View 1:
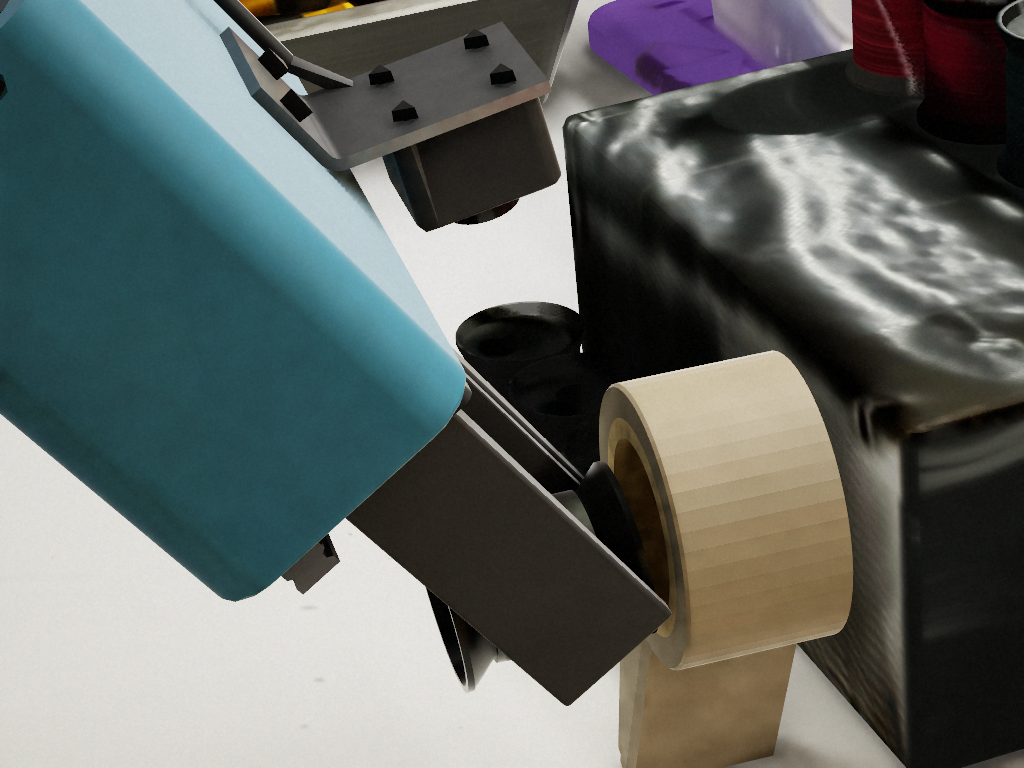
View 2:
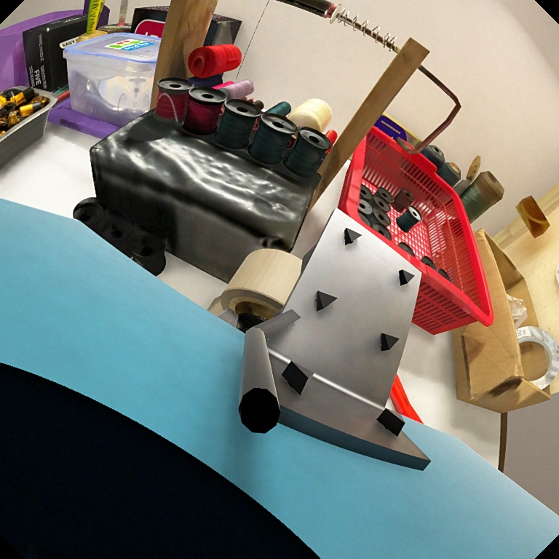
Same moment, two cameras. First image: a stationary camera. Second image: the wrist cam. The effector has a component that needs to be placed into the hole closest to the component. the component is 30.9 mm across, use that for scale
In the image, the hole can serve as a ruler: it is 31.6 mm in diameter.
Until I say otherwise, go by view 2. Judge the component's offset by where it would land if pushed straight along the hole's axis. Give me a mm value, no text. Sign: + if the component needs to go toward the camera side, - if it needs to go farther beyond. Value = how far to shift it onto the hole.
1.5
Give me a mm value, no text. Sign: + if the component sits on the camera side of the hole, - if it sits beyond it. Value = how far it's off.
-1.5
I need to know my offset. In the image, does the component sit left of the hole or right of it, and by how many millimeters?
Right of it, 3.3 mm
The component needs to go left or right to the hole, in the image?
Left
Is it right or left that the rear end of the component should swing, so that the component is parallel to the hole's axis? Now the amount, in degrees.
Right, 1 deg
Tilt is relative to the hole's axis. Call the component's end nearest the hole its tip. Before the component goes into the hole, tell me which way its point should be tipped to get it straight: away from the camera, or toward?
Away
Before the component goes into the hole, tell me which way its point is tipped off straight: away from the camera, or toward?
Toward
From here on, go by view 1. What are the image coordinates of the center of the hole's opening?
[641, 527]
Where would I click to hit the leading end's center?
[627, 546]
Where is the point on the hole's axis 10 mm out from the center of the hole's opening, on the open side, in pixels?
[585, 539]
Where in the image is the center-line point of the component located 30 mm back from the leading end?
[461, 598]
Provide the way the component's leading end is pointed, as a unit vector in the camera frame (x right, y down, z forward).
[0.95, -0.29, 0.14]
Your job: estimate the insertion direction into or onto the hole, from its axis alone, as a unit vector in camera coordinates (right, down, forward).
[0.96, -0.20, 0.19]
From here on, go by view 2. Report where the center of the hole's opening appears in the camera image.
[261, 320]
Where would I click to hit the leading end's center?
[263, 329]
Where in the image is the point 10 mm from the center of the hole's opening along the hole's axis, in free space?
[253, 335]
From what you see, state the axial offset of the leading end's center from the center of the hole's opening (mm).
3.6 mm
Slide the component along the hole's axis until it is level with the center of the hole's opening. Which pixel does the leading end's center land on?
[266, 324]
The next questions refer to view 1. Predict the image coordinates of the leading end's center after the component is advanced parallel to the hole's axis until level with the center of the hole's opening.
[647, 542]
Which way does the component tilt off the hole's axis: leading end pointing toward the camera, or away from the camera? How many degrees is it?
Toward, 3 deg
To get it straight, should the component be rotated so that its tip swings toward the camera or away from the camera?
Away from the camera
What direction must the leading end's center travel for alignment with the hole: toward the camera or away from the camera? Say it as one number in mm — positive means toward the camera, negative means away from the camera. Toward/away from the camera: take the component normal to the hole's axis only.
-2.4
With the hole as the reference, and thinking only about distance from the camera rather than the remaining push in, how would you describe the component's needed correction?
Further from the camera
